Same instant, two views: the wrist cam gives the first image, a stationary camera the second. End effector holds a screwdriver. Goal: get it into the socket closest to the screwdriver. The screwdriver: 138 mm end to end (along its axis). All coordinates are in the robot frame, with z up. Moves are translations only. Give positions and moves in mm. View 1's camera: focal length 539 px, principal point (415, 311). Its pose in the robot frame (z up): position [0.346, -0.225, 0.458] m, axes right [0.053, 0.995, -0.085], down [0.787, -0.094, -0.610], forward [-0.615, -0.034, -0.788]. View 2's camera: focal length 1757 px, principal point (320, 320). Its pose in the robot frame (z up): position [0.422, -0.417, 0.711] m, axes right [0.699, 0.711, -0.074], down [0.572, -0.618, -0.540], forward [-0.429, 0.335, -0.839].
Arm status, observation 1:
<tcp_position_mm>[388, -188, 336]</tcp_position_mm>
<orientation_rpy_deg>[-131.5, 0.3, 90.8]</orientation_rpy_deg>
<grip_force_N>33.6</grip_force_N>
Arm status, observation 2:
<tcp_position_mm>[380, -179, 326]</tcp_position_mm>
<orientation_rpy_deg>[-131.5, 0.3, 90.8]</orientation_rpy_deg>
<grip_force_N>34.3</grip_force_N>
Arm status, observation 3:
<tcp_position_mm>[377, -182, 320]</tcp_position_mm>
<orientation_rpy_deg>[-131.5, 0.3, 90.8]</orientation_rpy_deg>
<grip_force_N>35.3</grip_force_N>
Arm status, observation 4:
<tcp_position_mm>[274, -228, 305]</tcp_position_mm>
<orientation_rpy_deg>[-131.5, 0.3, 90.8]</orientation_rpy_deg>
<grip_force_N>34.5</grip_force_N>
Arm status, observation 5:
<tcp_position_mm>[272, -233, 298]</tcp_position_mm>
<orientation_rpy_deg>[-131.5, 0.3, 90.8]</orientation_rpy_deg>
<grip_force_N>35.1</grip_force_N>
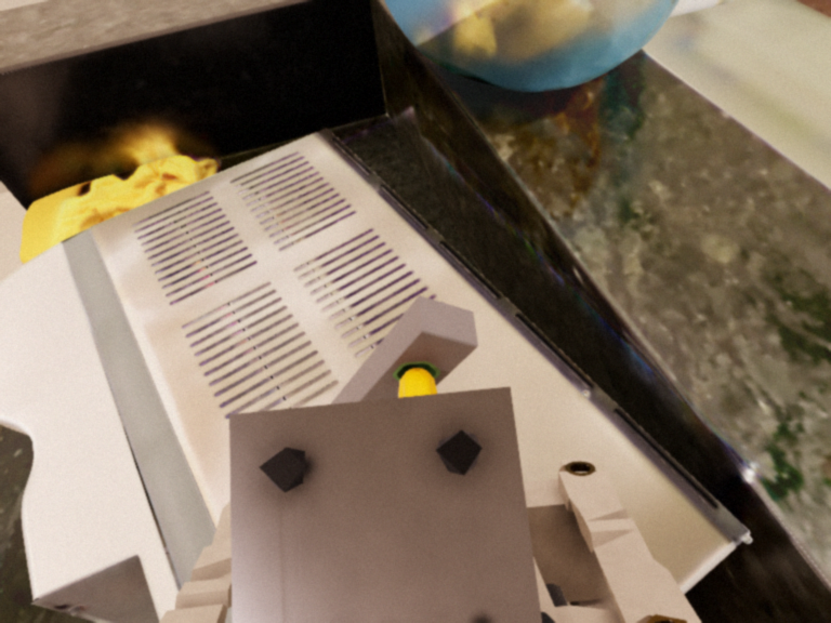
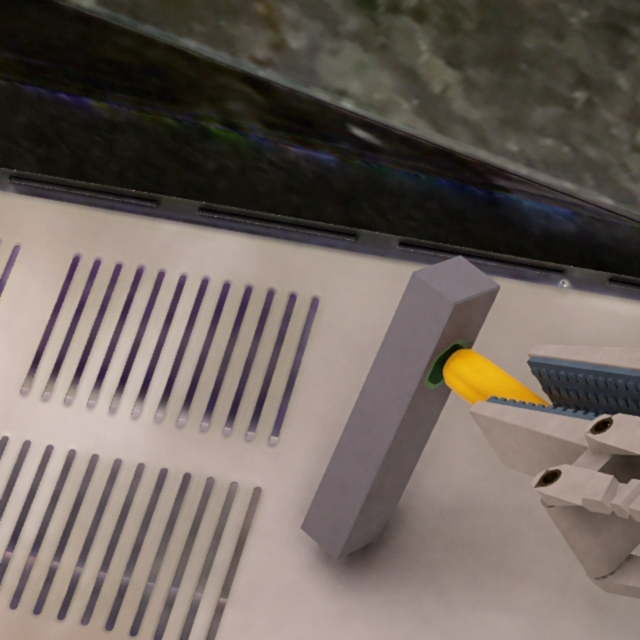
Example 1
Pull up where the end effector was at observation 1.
[388, -188, 336]

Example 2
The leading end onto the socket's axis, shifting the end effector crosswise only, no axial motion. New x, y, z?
[272, -233, 294]

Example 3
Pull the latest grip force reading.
35.1 N
